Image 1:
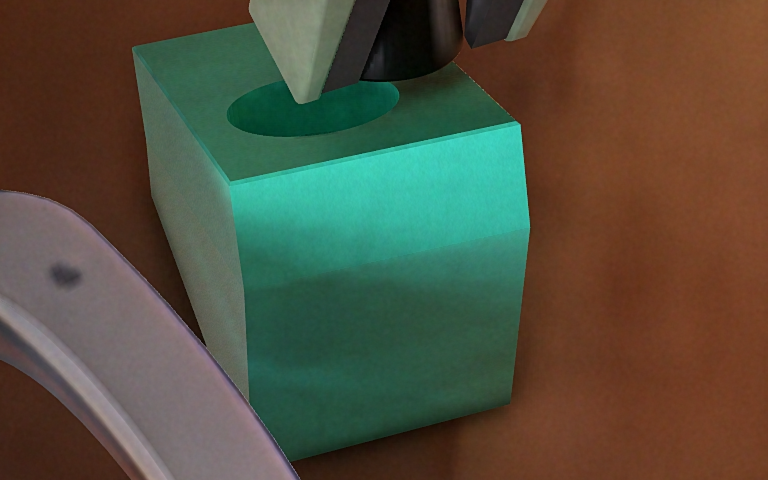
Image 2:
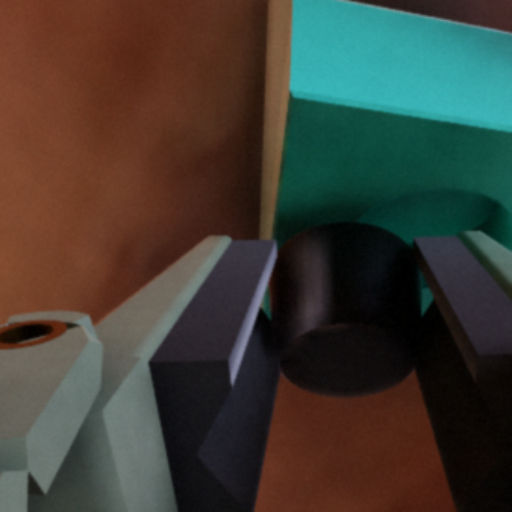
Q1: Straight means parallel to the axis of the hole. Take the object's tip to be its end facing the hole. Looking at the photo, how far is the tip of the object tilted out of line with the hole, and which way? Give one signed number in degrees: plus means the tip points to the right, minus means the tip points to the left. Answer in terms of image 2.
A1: -2°

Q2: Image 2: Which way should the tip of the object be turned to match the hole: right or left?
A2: Right

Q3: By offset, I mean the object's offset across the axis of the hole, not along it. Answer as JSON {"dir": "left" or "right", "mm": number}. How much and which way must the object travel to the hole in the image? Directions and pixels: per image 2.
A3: {"dir": "right", "mm": 16}

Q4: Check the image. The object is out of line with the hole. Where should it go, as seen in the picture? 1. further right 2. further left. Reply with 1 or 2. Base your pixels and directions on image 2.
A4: 1

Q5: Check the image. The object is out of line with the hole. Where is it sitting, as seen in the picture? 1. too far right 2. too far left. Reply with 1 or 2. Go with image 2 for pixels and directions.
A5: 2

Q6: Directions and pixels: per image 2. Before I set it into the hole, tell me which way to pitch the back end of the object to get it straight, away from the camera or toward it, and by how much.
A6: Away from the camera by 10°
